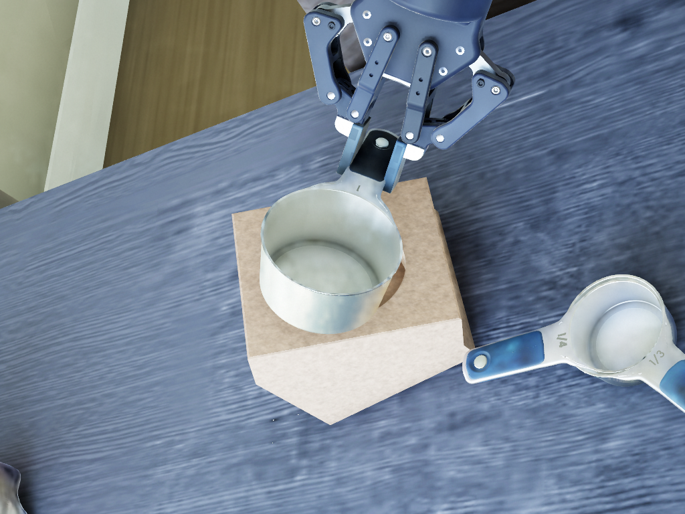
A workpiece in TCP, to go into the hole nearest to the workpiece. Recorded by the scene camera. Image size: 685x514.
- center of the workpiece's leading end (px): (320, 286)
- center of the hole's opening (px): (343, 267)
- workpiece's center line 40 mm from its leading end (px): (331, 244)
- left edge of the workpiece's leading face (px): (259, 287)
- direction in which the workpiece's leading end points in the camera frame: [-0.17, 0.65, 0.74]
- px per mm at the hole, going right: 1.5
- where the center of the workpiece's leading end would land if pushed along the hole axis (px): (325, 308)

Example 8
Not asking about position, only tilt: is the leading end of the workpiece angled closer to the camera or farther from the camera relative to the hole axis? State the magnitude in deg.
closer, 0.4°

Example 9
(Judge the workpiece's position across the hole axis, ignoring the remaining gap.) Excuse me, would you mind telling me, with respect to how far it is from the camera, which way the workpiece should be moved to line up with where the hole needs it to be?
Farther from the camera

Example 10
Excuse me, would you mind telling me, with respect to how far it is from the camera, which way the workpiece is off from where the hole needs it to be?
Too near the camera

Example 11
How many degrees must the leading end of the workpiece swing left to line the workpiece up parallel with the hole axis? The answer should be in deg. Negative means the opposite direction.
-17.3

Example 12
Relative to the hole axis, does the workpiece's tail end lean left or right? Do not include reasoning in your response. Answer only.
right
